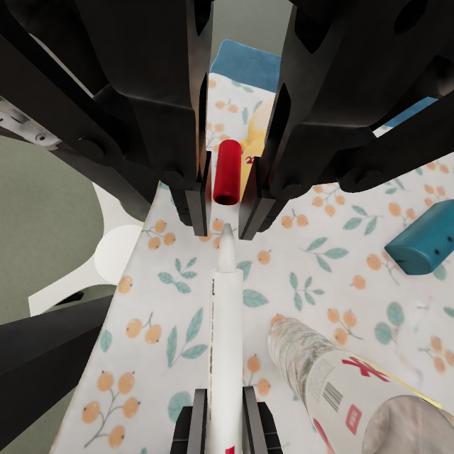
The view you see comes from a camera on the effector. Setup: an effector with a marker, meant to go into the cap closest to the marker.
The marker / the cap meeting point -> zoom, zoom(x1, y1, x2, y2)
zoom(170, 170, 280, 280)
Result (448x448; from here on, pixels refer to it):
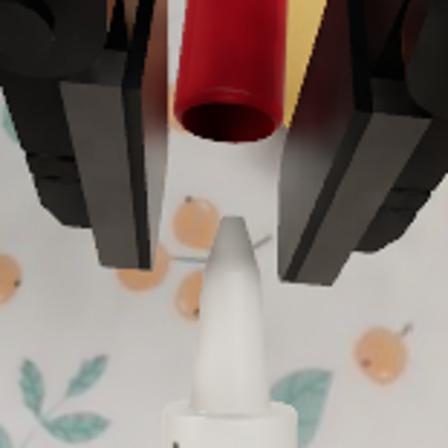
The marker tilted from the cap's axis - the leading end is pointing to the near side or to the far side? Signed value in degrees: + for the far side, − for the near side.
-8
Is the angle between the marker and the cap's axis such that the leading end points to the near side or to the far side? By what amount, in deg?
8° to the near side
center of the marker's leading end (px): (232, 216)
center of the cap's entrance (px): (227, 124)
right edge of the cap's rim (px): (275, 127)
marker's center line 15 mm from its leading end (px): (231, 324)
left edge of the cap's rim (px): (180, 120)
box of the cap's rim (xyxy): [181, 102, 274, 142]
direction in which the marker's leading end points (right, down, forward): [0.02, -0.99, 0.12]
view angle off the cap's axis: 65°
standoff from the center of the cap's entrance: 13.9 mm
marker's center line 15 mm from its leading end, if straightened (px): (225, 323)
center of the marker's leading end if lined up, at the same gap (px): (220, 215)
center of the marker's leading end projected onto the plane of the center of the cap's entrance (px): (239, 125)
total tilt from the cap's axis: 9°
